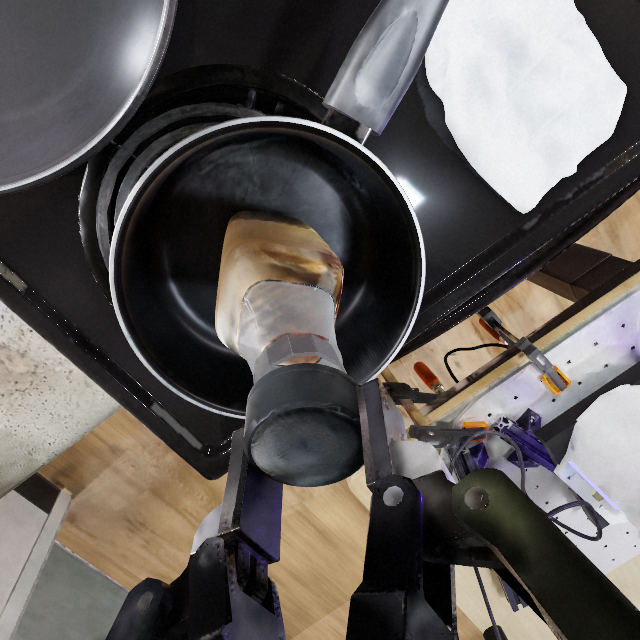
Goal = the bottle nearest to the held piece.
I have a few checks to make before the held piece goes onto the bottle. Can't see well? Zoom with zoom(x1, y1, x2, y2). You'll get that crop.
zoom(200, 340, 360, 500)
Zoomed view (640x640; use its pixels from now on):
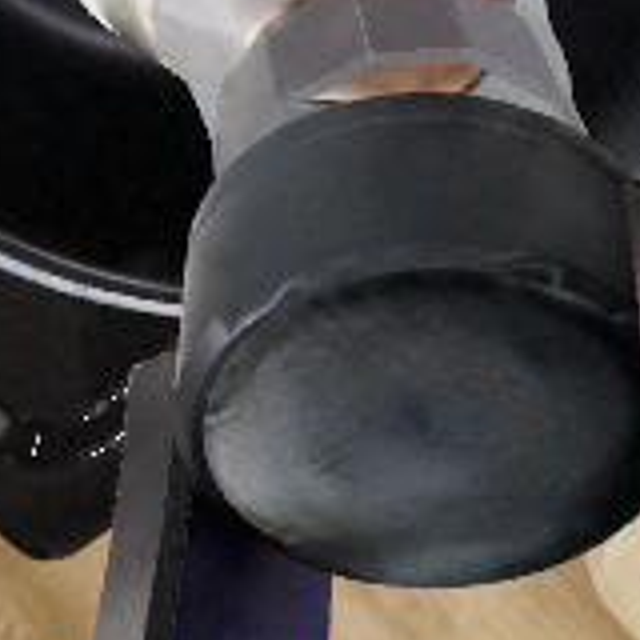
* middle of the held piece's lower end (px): (427, 262)
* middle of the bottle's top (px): (415, 223)
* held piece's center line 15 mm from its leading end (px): (430, 398)
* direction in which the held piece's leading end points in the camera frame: [-0.04, -0.55, 0.84]
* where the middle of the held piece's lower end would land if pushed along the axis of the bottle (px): (416, 224)
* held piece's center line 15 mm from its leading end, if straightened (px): (455, 366)
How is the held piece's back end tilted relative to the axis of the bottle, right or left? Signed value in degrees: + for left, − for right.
+9
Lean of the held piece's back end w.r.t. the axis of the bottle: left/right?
left
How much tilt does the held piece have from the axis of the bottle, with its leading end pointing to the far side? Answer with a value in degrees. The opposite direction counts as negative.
-10
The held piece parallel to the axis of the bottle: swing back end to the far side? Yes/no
no
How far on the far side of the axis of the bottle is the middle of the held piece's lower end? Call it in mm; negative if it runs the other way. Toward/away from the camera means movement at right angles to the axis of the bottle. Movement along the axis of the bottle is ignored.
+0.1
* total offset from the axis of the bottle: 0.2 mm
